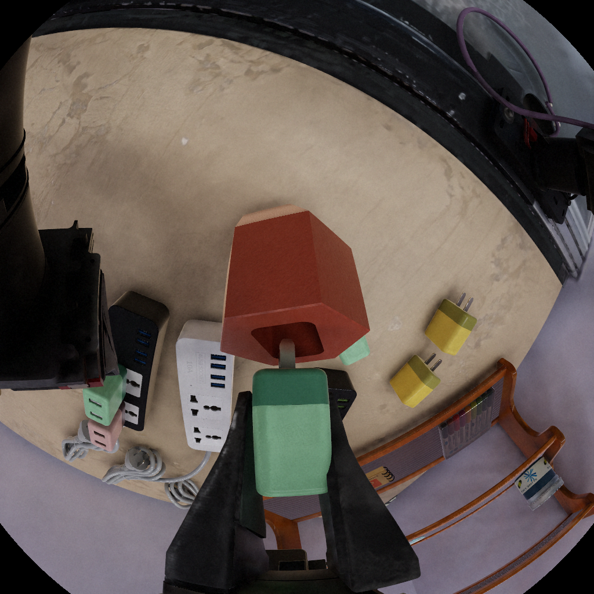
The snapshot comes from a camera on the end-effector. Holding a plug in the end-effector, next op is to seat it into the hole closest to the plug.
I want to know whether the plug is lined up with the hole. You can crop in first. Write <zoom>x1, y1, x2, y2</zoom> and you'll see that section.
<zoom>150, 290, 420, 560</zoom>
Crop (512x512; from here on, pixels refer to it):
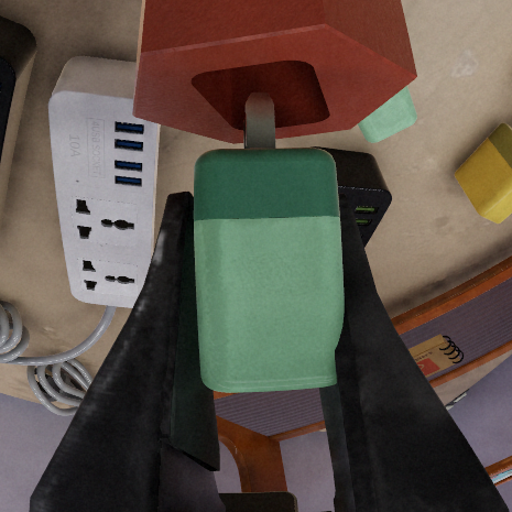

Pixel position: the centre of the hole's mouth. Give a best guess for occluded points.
(267, 101)

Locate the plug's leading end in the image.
(257, 103)

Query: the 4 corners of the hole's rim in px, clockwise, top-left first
(182, 74), (309, 56), (332, 120), (237, 132)

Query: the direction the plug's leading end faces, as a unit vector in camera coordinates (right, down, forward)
[-0.05, -0.86, 0.52]

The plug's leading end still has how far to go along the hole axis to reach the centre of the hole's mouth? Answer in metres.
0.0029 m

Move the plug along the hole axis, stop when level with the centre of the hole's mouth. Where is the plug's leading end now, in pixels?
(256, 91)

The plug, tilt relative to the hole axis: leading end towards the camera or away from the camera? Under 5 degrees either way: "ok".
ok

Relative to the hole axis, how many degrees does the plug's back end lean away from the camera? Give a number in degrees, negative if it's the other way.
1

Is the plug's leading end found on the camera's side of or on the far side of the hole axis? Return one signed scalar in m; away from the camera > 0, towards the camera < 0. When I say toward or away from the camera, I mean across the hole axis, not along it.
-0.0066

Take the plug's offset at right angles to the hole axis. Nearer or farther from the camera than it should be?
nearer

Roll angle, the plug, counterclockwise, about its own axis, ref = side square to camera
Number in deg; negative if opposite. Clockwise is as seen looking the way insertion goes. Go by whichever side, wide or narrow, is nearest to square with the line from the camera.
-4

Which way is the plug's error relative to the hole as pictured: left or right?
Left

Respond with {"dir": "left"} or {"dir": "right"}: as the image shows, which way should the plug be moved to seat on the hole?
{"dir": "right"}

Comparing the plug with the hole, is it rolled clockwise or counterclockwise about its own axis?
Clockwise

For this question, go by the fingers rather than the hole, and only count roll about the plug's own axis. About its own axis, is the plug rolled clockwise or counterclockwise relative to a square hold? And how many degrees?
Clockwise, 7 degrees

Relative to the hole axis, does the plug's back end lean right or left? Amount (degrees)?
Left, 1 degree
